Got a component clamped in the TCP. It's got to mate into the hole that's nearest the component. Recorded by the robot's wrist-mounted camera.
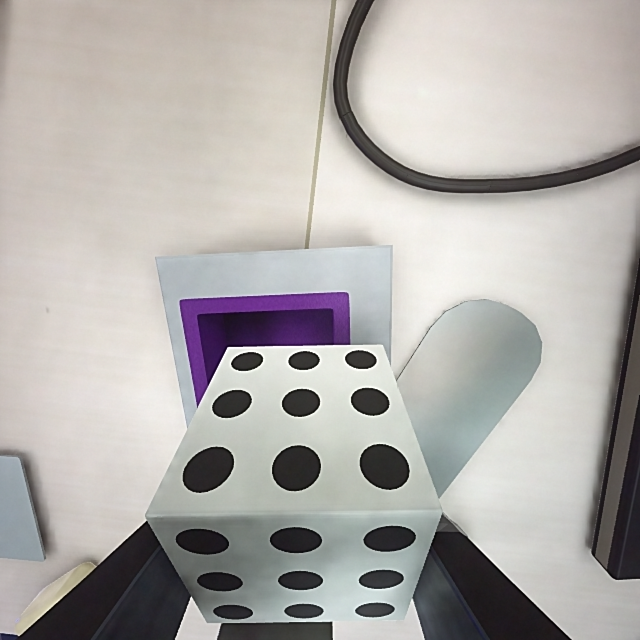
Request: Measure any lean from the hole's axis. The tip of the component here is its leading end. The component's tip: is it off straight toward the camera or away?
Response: Toward, by 14°.
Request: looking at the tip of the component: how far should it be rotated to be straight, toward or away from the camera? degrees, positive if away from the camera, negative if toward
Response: +14°
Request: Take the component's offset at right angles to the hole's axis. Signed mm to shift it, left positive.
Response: 18.7 mm
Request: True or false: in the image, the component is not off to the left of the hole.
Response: True
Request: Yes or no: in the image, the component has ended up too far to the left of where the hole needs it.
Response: No
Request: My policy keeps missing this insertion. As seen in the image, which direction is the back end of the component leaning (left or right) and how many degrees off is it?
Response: Right, 5 degrees
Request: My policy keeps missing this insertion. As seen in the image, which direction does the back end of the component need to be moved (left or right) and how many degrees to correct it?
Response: Left, 5 degrees
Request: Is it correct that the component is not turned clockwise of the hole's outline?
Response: No
